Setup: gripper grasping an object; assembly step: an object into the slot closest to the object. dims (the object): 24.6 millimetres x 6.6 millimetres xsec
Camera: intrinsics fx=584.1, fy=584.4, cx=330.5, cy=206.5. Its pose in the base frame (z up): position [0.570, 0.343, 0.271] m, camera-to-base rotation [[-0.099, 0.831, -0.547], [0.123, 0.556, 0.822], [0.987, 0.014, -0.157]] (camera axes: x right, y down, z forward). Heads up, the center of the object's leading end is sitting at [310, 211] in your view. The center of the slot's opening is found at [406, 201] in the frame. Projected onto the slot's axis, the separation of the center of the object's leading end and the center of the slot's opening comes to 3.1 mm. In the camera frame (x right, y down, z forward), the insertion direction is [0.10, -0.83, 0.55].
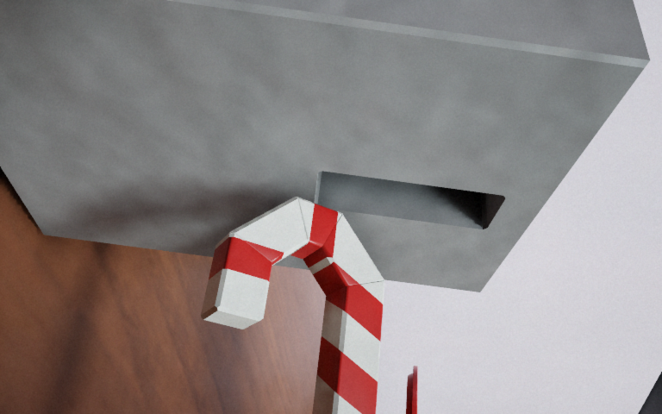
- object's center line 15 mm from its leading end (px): [297, 307]
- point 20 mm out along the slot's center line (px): [401, 325]
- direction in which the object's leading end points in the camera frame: [0.11, -0.88, 0.46]
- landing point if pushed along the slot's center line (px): [312, 194]
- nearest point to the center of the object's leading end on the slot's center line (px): [405, 218]
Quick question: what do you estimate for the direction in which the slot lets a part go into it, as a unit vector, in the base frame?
[-1.00, 0.00, 0.00]
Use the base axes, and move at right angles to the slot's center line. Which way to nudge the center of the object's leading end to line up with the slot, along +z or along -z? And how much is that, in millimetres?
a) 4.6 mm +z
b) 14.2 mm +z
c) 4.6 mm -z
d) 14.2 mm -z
b
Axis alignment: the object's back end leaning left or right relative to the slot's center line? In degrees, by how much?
0 degrees
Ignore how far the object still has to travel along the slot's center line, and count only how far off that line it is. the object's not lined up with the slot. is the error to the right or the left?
to the left
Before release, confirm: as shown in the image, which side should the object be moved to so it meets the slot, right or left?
Right
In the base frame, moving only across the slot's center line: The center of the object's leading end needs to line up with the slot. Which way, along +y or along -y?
+y
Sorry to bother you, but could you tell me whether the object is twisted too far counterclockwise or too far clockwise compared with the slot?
Clockwise
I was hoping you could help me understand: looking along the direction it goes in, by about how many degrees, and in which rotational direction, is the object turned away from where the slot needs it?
25° clockwise
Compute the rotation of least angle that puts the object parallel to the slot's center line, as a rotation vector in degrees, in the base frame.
[0, -1, -6]
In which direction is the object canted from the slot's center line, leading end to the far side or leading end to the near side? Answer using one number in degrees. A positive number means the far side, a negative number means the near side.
-6
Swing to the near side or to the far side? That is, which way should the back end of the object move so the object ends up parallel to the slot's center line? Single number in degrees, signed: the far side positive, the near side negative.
-6
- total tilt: 6 degrees
